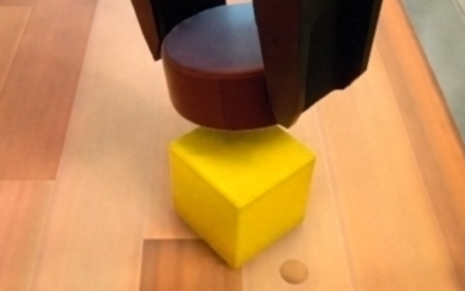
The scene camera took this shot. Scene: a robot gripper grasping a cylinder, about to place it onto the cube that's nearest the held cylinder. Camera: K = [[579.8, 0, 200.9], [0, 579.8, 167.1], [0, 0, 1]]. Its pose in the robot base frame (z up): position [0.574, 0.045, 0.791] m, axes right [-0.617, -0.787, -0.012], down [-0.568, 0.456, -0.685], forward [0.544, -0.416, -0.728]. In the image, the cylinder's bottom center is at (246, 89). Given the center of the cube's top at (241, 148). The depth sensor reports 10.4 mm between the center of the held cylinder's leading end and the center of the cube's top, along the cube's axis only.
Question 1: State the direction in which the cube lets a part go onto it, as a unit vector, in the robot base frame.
[0.00, 0.00, -1.00]
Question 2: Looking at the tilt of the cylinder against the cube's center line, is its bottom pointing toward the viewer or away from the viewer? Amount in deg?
toward, 7.5°
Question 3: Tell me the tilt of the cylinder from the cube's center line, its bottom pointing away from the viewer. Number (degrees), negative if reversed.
-7.5
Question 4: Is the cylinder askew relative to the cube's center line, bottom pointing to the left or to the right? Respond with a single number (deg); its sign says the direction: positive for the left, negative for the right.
-8.2
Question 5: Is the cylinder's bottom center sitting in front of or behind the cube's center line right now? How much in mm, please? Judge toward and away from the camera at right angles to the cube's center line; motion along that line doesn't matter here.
behind, 13 mm
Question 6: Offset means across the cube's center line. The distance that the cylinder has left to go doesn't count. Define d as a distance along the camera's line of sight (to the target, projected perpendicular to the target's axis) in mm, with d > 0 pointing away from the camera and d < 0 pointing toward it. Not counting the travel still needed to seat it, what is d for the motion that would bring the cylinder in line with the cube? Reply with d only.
-13
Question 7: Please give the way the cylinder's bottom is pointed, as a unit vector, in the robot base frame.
[-0.19, -0.01, -0.98]
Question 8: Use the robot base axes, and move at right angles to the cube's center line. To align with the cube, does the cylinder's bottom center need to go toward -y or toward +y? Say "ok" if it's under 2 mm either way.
+y
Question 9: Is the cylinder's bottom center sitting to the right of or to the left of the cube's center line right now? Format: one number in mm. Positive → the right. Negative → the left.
0
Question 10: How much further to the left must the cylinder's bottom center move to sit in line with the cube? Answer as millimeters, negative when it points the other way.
0
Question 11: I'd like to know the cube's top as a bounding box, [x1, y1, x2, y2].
[166, 99, 318, 207]
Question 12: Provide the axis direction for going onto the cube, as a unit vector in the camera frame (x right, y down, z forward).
[0.01, 0.69, 0.73]
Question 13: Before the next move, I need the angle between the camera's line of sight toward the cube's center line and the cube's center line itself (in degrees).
45.2°
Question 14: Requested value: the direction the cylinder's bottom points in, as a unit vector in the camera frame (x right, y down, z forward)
[0.14, 0.77, 0.62]
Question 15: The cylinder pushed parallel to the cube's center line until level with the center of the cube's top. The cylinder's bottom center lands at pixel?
(245, 117)
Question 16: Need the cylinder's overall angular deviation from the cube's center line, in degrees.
11.1°
